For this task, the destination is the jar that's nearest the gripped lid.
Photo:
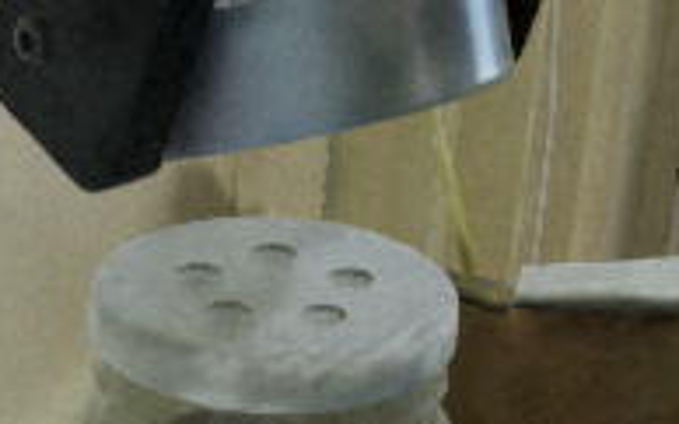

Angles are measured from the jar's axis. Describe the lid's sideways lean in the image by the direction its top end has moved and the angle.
Left, 14°

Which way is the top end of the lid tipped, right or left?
It's tipped left.

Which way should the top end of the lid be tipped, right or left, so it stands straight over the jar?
It should be tipped right.

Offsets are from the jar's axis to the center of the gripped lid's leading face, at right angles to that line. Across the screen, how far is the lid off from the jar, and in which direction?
1.1 mm to the right

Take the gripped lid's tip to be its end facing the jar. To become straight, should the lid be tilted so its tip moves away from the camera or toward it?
It should be tilted so its tip moves away from the camera.

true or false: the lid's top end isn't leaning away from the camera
false

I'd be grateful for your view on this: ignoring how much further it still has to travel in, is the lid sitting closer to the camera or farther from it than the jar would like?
farther
